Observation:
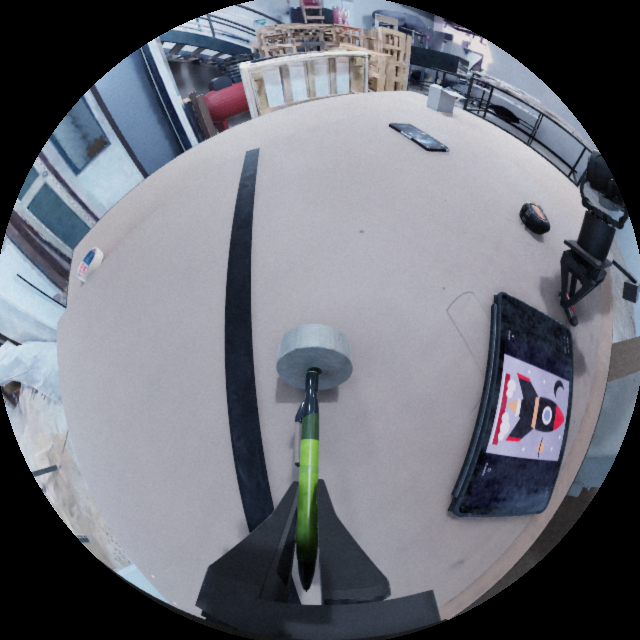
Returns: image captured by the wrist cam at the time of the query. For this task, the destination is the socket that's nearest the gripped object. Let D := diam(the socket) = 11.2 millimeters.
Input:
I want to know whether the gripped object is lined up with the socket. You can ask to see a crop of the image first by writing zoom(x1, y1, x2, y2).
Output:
zoom(260, 330, 360, 430)
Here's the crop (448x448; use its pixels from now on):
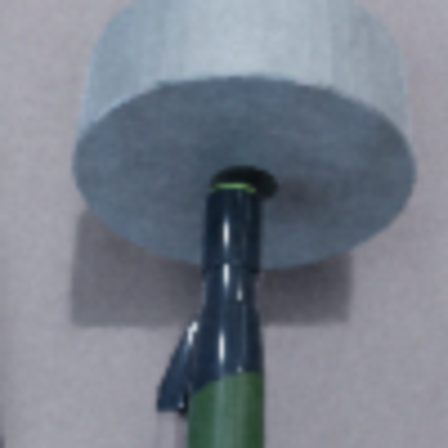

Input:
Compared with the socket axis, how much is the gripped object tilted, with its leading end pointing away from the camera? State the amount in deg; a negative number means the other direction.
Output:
-1

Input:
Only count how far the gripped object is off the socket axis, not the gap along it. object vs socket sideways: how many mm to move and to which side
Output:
2 mm, right

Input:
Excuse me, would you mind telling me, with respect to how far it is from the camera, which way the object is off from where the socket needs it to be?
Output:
Too far from the camera

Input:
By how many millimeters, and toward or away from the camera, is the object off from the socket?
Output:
2 mm away from the camera.

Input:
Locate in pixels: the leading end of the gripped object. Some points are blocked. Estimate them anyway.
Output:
(234, 192)

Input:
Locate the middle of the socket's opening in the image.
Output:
(243, 186)

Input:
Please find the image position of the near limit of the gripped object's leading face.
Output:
(234, 179)

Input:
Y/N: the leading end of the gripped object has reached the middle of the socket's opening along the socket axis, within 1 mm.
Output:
Yes

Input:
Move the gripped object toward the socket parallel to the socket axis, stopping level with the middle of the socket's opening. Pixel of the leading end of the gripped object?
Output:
(234, 192)
